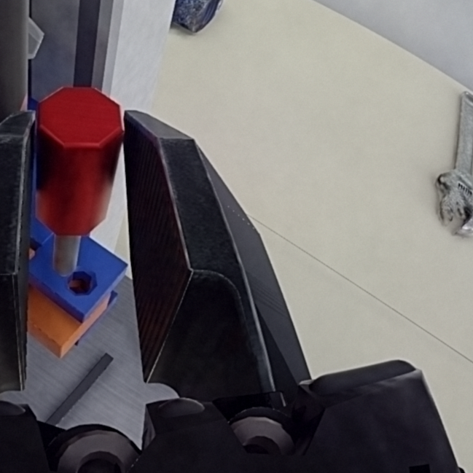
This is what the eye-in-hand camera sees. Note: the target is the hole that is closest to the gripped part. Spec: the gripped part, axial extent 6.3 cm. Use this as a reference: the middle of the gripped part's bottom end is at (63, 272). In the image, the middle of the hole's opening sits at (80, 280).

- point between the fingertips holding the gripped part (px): (73, 128)
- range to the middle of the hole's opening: 14.5 cm
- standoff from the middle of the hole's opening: 10 mm
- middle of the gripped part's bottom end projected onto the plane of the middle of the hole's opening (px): (62, 286)
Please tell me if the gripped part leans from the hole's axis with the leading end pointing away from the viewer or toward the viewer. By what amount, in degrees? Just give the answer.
away, 1 deg
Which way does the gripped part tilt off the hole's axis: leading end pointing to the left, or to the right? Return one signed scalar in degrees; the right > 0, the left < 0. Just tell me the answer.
0
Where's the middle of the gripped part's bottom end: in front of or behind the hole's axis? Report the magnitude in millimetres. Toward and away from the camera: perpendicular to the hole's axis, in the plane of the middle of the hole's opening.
in front, 3 mm
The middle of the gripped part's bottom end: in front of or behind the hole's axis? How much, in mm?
in front, 3 mm
